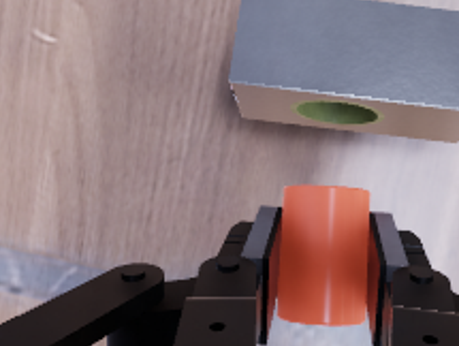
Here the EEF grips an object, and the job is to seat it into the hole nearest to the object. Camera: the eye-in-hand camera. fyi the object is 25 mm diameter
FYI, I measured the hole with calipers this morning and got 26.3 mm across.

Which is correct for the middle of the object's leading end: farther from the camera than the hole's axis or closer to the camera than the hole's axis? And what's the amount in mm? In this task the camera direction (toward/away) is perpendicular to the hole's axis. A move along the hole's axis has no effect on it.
Hard to tell from this view: probably between 16 mm closer and 4 mm closer. I'd look again from closer, or from another side.
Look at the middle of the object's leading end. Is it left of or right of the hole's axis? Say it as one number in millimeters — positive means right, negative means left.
-1
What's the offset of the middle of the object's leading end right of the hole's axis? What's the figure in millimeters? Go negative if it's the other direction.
-1
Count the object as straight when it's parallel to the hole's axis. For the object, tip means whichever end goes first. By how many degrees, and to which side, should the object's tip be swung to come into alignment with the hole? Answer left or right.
4 degrees, right
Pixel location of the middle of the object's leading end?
x=326, y=189
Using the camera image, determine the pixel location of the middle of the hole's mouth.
x=337, y=113
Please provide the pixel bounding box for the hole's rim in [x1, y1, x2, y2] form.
[296, 101, 377, 124]
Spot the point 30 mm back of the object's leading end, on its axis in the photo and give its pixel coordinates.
x=322, y=297
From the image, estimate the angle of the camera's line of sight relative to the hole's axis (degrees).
75°
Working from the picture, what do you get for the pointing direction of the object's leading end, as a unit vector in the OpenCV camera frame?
[0.05, -0.98, 0.18]
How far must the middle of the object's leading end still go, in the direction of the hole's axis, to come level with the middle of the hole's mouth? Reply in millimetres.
26 mm
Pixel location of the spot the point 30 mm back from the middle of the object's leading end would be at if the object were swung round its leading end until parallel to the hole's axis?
x=315, y=297
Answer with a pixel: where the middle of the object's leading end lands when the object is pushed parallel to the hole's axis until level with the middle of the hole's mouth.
x=336, y=101
